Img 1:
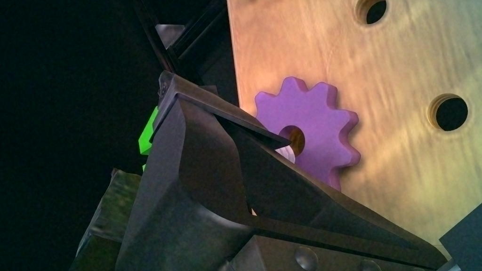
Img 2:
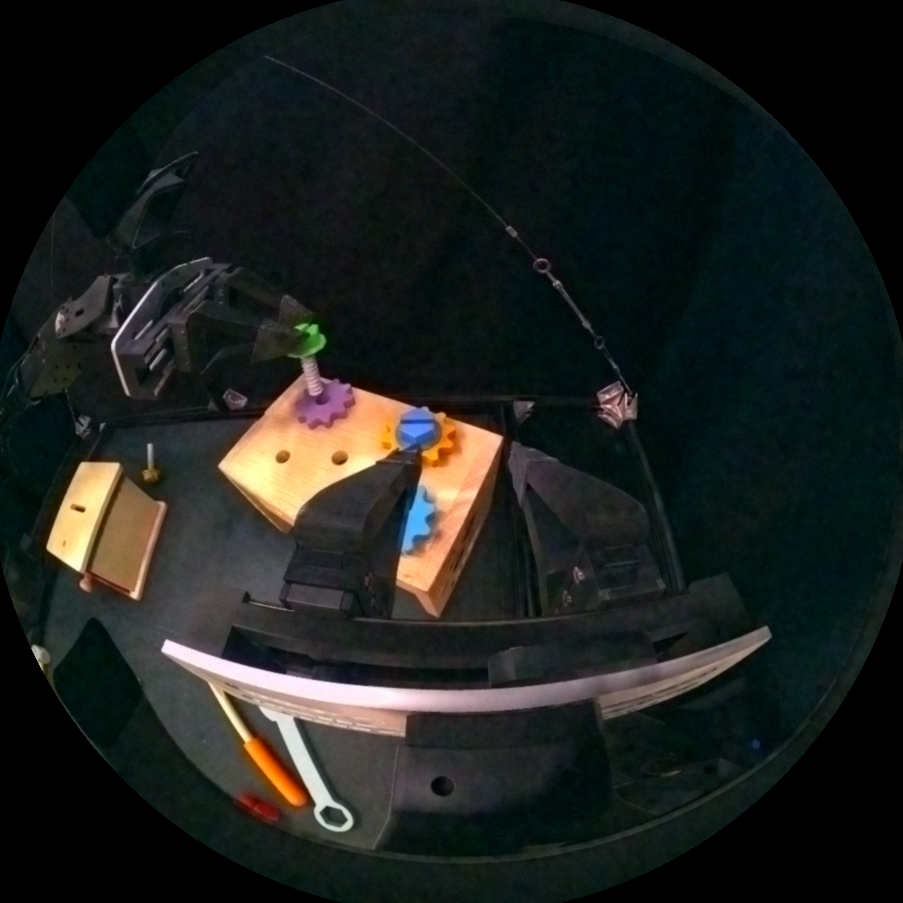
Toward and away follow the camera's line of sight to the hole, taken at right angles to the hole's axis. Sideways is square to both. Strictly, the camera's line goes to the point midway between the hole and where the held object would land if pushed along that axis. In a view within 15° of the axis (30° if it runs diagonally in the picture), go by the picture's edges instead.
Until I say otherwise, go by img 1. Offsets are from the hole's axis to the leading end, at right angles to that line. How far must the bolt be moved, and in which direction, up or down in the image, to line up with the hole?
6 mm up
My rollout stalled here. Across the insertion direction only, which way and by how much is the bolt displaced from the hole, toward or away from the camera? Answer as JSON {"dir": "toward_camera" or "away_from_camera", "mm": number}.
{"dir": "toward_camera", "mm": 2}
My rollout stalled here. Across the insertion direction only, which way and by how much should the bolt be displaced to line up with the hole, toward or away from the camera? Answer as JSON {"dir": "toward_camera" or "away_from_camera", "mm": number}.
{"dir": "away_from_camera", "mm": 2}
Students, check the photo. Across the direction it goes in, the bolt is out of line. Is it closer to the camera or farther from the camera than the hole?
Closer
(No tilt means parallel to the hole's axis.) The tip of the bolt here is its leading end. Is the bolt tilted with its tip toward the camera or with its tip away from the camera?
It's tilted 6° with its tip toward the camera.
